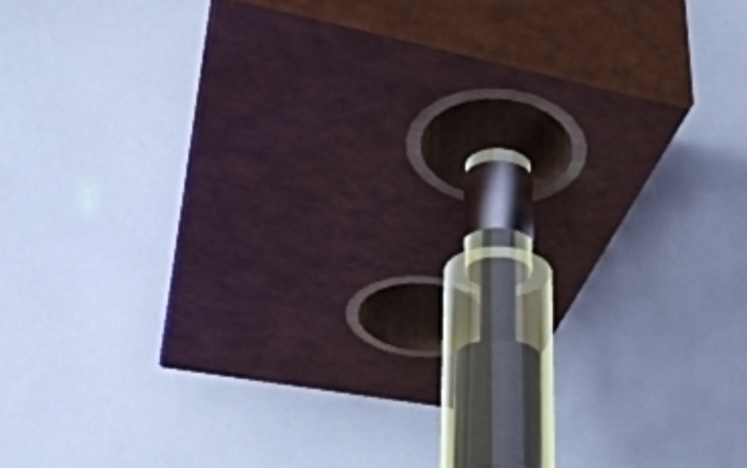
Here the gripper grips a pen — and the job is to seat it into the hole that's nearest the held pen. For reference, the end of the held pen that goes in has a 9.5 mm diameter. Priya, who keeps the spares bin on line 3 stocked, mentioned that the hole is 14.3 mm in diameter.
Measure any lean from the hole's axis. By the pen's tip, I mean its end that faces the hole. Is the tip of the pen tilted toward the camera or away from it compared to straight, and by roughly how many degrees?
Toward the camera, 7°

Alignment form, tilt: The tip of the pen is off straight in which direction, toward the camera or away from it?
The tip is off straight by 7° toward the camera.
